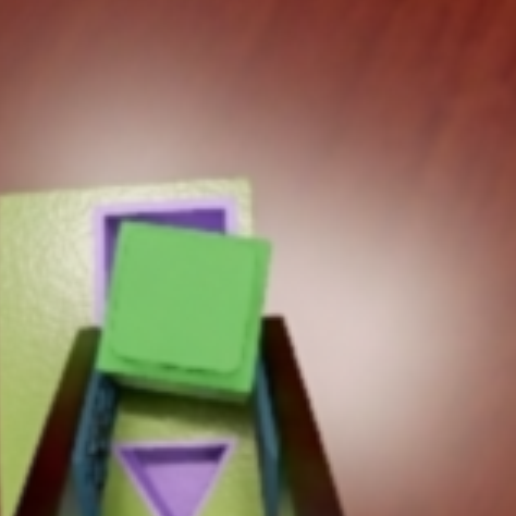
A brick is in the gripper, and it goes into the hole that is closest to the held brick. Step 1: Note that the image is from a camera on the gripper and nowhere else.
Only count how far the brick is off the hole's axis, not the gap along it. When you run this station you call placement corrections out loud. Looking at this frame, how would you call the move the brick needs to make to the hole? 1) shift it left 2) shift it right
1
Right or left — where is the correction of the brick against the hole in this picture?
Left
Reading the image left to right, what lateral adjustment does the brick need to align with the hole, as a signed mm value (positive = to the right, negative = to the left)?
-6.6 mm
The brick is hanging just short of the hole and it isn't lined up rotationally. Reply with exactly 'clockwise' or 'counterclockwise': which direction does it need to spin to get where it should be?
counterclockwise
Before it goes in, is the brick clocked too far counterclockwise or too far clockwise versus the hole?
clockwise
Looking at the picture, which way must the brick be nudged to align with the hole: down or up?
Up
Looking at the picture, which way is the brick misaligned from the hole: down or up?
Down
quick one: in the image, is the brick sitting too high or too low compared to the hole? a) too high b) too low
b
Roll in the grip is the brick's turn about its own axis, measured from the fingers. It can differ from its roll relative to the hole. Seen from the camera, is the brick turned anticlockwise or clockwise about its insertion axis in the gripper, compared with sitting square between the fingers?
Clockwise
